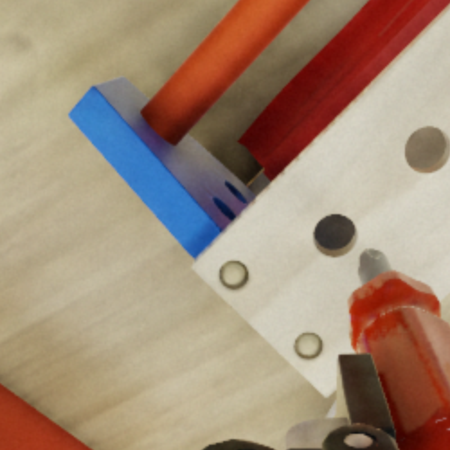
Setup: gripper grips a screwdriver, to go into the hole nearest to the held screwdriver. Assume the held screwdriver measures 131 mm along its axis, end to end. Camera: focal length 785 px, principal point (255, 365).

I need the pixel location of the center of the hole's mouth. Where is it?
(335, 235)

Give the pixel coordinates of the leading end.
(368, 254)

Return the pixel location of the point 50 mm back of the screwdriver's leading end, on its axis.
(389, 310)

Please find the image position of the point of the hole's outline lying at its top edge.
(336, 214)

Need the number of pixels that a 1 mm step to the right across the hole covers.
3.0

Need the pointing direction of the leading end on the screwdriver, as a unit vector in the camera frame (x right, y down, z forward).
[0.01, -0.44, 0.90]

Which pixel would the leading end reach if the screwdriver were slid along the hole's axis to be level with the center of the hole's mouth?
(365, 247)

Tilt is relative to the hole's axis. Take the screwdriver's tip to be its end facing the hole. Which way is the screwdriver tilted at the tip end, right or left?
Left

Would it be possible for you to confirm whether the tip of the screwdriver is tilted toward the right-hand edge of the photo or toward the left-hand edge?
It is tilted toward the left-hand edge.

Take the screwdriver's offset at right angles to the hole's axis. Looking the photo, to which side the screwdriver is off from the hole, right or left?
Right

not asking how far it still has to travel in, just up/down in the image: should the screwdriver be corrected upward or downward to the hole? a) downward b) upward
b

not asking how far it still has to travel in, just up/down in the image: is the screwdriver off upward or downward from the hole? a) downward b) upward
a

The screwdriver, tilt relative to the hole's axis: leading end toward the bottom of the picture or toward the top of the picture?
up
